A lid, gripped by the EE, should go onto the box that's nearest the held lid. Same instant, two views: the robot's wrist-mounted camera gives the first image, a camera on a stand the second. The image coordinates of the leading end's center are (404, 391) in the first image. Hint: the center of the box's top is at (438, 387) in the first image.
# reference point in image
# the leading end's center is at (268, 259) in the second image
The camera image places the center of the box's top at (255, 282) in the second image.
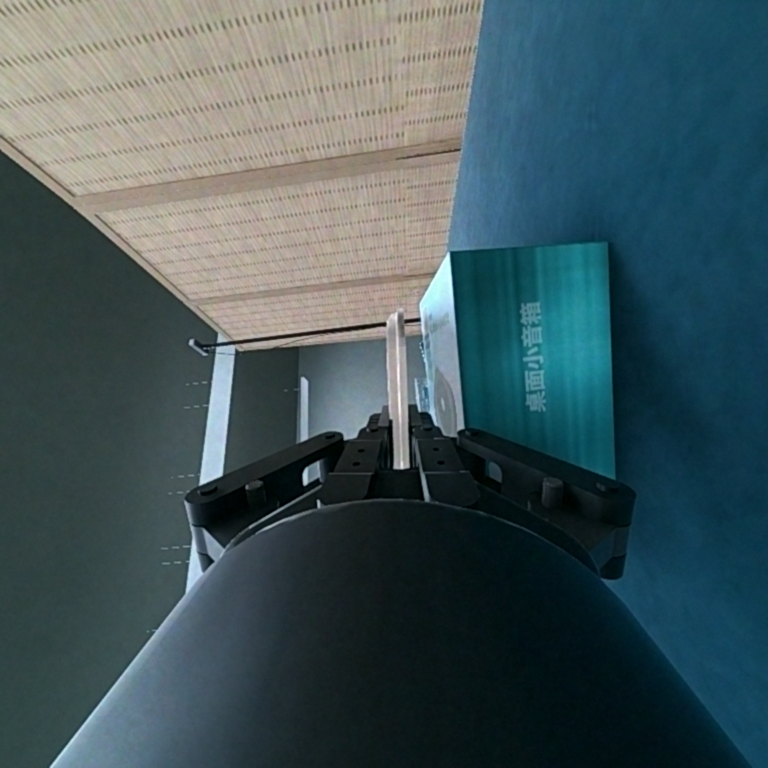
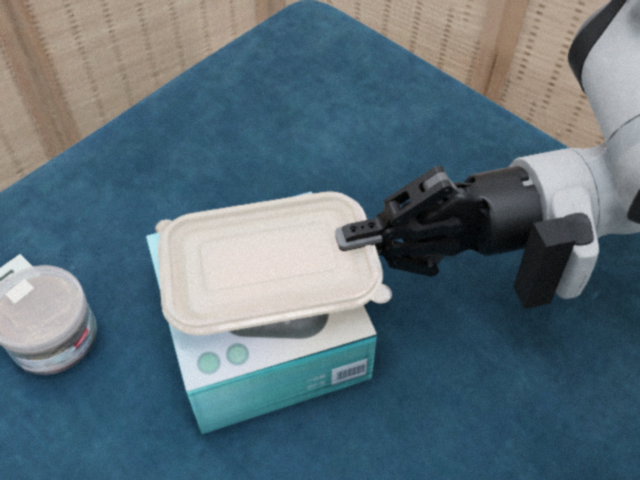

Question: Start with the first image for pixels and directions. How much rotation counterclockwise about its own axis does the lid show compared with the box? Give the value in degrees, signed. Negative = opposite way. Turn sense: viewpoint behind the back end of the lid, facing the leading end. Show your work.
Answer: Across its leading end, its midline runs from (401, 308) to (407, 463)
Matched to the box, that would run from (401, 309) to (407, 469)
So it's rolled about 9° clockwise
Answer: -9

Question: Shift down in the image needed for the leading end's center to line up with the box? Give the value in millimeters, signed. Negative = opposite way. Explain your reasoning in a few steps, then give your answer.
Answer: Leading end at (404, 391), box at (438, 387)
Gap along the axis ≈ 29.1 mm
Pushed straight on, it lands at (441, 387)
Its miss has a component of 0.5 px down in the image
Scale that way ≈ 1.22 px/mm
Offset = 0.5 / 1.22 = 0.4 mm
Answer: -0.4

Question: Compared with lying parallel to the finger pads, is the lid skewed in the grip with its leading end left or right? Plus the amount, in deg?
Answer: right, 89°

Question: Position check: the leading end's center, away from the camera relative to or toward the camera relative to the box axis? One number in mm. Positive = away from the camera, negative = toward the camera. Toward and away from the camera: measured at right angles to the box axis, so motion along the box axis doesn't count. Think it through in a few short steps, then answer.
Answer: The first image: leading end at (404, 391), box at (438, 387)
The second image: leading end at (268, 259), box at (255, 282)
Let g be the gap along the axis, d the offset away from the first image's camera, and s the offset downward in the first image
s ≈ 0.4 mm
In the first image it looks 26.9 mm out along the axis: 0.99 g + 0.14 d = 26.9
In the second image it looks 12.7 mm across the axis (right is positive): -0.94 d + 0.35 s = 12.7
Solving: g = 29.1 mm, d = -13.4 mm
Answer: -13.4

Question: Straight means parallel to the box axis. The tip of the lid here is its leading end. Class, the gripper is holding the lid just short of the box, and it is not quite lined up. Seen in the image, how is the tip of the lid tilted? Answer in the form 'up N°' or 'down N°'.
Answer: down 4°

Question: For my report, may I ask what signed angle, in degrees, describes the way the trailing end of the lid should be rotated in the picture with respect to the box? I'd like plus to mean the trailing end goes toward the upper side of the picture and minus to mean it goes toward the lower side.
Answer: -4°
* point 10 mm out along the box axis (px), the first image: (426, 388)
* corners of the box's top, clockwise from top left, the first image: (448, 249), (474, 545), (434, 449), (419, 303)
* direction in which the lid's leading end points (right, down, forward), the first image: [1.00, -0.04, -0.06]
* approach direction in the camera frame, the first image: [0.99, -0.11, -0.04]
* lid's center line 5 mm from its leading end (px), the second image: (267, 256)
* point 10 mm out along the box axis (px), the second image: (255, 276)
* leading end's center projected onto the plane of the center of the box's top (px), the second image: (269, 277)

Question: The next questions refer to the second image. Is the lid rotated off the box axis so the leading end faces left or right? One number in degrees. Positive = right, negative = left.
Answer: 2

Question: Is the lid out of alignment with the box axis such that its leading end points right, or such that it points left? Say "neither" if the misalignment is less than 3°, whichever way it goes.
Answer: neither

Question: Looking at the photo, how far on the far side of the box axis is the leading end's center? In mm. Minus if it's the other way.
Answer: 4.6

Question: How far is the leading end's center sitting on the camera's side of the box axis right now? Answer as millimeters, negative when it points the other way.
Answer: -4.6
